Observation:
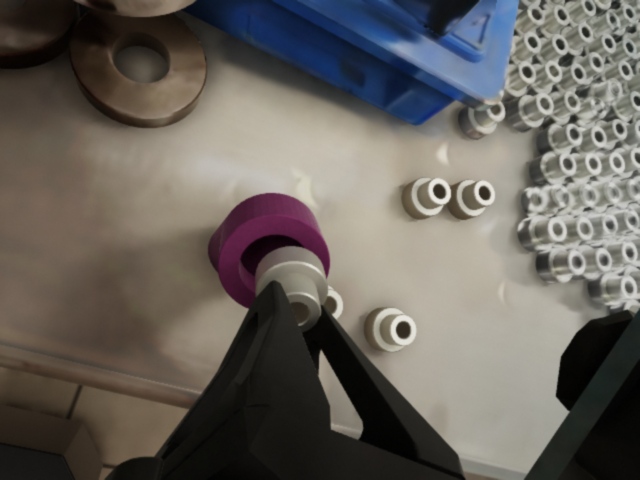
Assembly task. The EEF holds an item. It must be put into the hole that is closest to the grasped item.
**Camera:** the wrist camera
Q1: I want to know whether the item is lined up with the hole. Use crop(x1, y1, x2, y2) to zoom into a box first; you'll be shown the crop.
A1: crop(210, 200, 360, 350)
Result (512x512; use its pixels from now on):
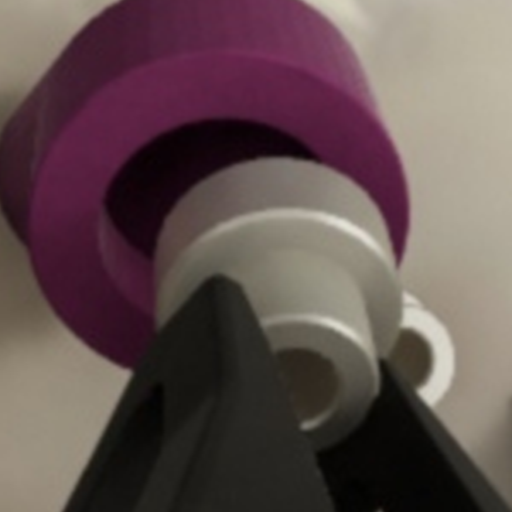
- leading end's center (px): x=273, y=260
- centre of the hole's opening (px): x=222, y=229
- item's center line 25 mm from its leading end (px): x=290, y=385
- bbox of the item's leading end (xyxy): [154, 158, 389, 354]
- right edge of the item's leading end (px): x=389, y=242
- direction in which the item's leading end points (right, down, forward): [-0.14, -0.48, 0.87]
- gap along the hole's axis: 10.7 mm
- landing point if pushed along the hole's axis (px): x=265, y=219
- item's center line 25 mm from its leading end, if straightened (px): x=294, y=373
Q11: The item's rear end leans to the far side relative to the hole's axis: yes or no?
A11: yes
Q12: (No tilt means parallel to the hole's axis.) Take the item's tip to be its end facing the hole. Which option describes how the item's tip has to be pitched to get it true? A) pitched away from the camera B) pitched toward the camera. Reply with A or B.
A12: A
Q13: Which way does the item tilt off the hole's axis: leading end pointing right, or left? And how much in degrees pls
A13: right, 1°
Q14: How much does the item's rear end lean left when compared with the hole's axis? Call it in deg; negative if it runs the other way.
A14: 1
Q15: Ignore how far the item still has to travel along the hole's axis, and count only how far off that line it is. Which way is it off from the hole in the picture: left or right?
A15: Right
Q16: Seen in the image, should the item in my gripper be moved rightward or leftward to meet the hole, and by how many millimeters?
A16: Leftward, 5.8 mm
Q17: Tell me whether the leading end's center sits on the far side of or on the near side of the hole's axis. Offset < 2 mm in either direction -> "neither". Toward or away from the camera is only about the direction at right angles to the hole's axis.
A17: neither
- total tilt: 4°
